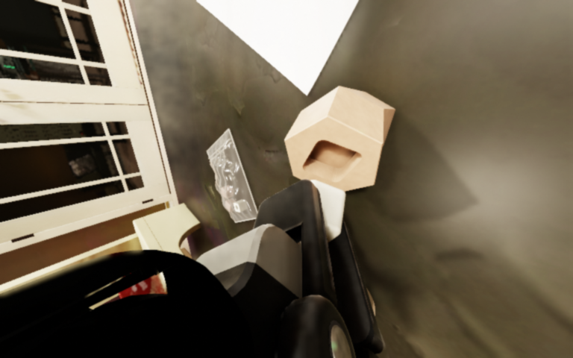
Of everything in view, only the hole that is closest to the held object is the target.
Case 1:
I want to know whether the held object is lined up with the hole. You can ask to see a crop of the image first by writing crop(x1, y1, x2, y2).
crop(280, 90, 400, 210)
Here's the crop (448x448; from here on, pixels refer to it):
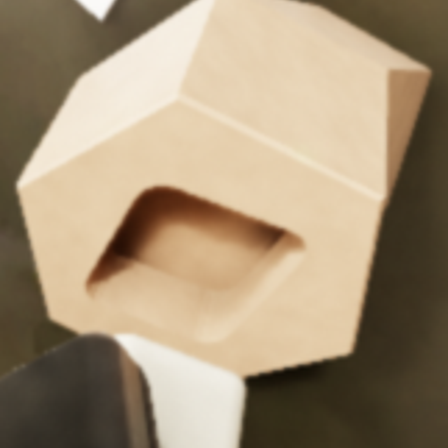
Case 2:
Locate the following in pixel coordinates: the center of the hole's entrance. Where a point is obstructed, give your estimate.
(184, 271)
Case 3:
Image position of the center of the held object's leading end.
(146, 397)
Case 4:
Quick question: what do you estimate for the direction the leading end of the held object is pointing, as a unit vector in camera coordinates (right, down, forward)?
[0.32, -0.66, 0.68]
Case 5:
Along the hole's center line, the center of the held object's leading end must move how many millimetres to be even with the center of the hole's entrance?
20 mm
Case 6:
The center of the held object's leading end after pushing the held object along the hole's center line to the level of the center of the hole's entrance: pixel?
(183, 271)
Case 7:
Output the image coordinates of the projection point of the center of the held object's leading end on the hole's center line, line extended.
(148, 397)
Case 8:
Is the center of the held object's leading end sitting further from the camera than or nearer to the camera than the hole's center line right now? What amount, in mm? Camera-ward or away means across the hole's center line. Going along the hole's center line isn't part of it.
0 mm
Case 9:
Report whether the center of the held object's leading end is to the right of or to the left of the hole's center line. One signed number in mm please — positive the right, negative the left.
0
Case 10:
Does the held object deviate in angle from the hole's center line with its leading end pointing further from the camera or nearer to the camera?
Further
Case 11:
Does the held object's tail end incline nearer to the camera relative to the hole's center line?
Yes
